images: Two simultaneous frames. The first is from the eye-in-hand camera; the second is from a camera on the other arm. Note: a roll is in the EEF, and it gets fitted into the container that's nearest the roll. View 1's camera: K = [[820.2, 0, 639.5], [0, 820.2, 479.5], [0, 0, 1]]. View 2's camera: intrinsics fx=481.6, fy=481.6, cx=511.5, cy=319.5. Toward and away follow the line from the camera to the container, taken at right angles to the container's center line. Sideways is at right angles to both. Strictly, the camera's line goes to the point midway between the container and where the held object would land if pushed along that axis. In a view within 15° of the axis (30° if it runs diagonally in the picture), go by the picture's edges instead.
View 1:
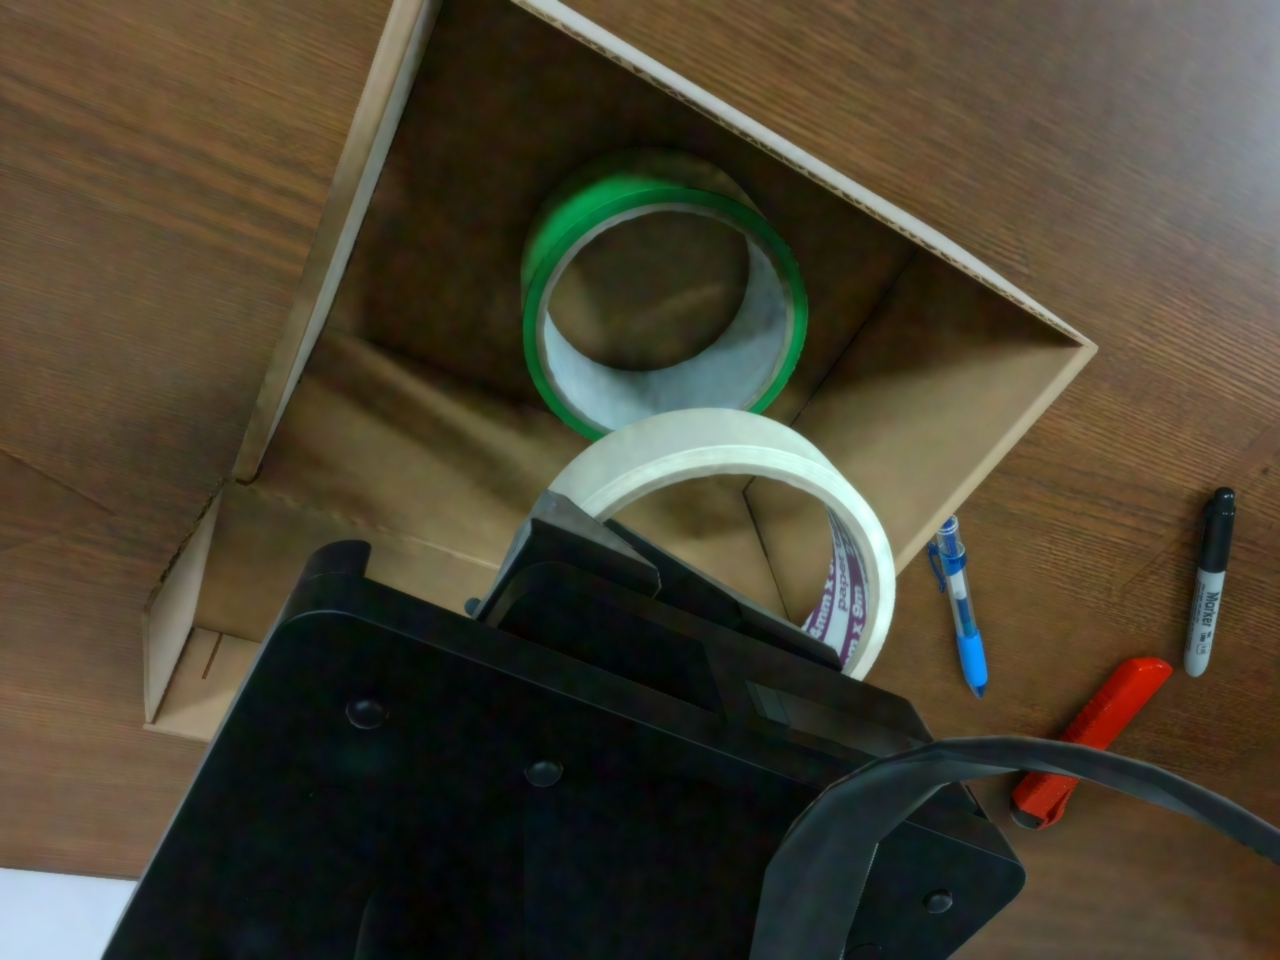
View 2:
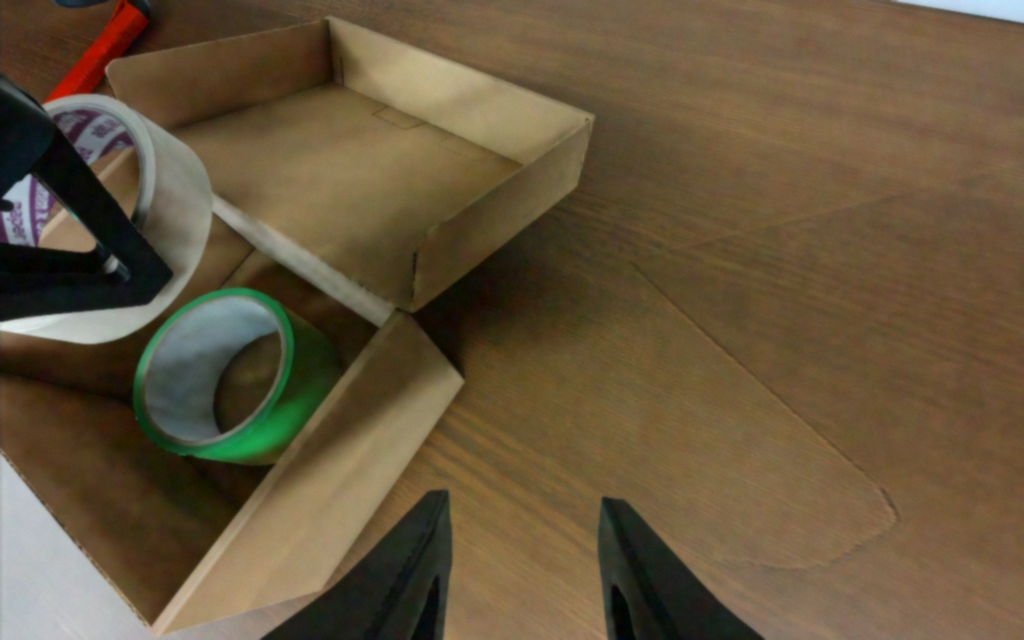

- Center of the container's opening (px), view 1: (675, 413)
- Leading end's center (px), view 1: (691, 569)
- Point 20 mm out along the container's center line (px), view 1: (688, 454)
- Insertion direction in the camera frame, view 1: [-0.13, -0.56, 0.82]
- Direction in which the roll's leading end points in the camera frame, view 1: [-0.15, -0.42, 0.90]
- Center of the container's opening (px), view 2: (141, 331)
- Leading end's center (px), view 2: (115, 233)
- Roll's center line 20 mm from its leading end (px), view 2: (60, 211)
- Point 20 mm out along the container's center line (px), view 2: (96, 313)
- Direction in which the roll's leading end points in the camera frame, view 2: [0.20, 0.22, 0.96]
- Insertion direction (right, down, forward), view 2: [0.16, 0.38, 0.91]
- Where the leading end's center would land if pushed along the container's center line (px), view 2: (166, 263)
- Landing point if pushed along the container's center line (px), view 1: (675, 512)

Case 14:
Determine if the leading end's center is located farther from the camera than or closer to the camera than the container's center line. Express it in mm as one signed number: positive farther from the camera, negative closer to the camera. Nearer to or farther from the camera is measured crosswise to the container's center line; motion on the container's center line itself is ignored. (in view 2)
12.6

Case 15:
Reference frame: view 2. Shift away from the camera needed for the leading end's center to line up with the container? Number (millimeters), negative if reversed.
-12.6

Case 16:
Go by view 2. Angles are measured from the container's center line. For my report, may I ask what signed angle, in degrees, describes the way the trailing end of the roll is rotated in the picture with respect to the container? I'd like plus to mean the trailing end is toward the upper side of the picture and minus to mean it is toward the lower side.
-10°

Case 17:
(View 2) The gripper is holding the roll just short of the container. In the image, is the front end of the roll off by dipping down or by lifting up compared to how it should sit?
up
